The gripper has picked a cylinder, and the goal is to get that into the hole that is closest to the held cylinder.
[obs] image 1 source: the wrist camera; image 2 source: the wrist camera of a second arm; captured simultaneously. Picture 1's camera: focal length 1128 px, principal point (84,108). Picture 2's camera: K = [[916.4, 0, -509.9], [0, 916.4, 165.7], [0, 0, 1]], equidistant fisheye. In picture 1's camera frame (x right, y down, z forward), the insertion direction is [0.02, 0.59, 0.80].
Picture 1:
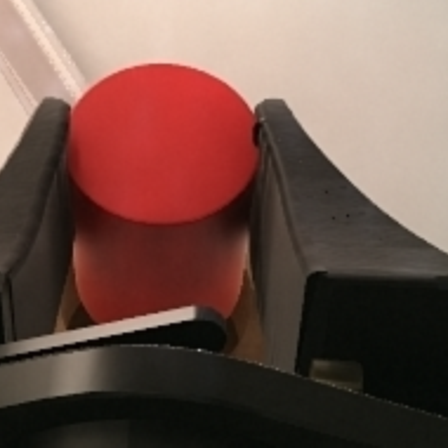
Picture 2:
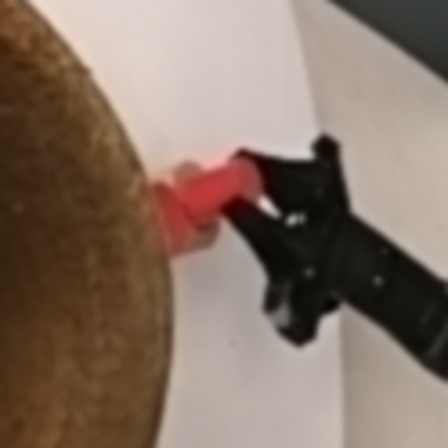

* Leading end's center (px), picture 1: (158,273)
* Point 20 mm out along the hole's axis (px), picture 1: (157,245)
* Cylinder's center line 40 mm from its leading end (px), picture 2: (239,185)

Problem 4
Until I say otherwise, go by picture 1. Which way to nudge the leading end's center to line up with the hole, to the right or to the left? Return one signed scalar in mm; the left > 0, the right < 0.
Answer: 0.5

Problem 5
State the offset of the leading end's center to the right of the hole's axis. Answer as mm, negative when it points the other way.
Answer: 0.5
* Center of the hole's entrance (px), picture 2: (197,204)
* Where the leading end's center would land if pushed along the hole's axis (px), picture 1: (158,277)
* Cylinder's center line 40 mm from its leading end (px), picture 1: (160,167)
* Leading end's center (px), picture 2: (197,199)

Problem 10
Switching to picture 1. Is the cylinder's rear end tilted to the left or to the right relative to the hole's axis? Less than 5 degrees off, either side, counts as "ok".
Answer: ok

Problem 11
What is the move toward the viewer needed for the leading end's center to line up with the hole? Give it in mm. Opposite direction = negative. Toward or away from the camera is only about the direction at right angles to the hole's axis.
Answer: 3.6

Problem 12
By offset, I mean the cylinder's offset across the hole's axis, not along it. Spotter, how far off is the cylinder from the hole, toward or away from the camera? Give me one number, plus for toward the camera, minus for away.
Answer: -3.6 mm
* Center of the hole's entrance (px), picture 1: (154,292)
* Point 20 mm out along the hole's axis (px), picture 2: (218,196)

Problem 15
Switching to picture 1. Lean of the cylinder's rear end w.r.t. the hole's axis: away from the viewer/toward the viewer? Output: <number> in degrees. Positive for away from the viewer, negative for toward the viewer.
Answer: 0
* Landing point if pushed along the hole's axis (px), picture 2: (195,200)

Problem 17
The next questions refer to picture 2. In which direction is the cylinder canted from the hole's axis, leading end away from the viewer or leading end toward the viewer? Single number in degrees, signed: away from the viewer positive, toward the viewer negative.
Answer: 1

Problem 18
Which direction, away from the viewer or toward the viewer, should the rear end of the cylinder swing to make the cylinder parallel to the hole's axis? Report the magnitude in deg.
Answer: Away, 1 degree
